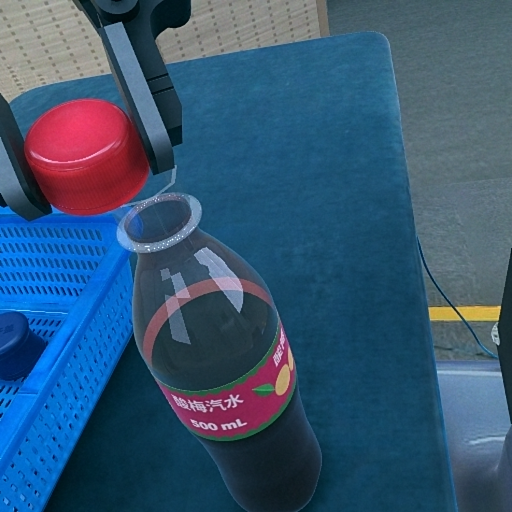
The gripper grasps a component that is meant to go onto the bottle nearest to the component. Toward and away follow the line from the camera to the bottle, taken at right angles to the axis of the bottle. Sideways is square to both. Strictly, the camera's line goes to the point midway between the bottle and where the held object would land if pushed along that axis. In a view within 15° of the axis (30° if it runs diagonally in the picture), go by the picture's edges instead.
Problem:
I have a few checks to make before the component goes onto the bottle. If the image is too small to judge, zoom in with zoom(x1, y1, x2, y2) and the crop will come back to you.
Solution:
zoom(0, 80, 220, 300)
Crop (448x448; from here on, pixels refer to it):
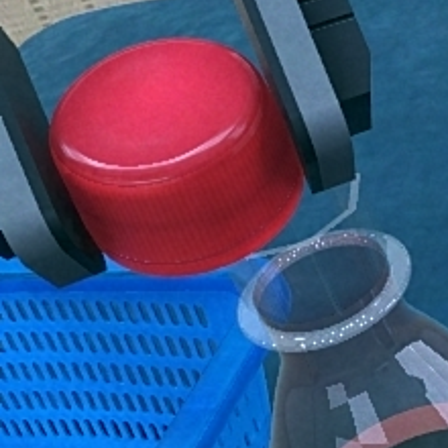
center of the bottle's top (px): (287, 207)
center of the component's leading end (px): (197, 194)
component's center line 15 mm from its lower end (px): (160, 117)
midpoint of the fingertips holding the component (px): (185, 173)
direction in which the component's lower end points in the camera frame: [0.07, 0.55, 0.83]
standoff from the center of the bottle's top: 12.7 mm
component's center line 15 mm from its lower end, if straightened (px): (150, 105)
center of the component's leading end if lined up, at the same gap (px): (256, 141)
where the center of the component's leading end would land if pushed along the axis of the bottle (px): (233, 260)

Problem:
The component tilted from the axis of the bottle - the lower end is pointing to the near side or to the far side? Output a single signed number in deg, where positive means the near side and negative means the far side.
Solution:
-15

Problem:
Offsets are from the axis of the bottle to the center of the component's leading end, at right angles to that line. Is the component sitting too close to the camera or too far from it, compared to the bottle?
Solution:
Too close

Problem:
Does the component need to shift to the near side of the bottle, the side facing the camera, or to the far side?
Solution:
far
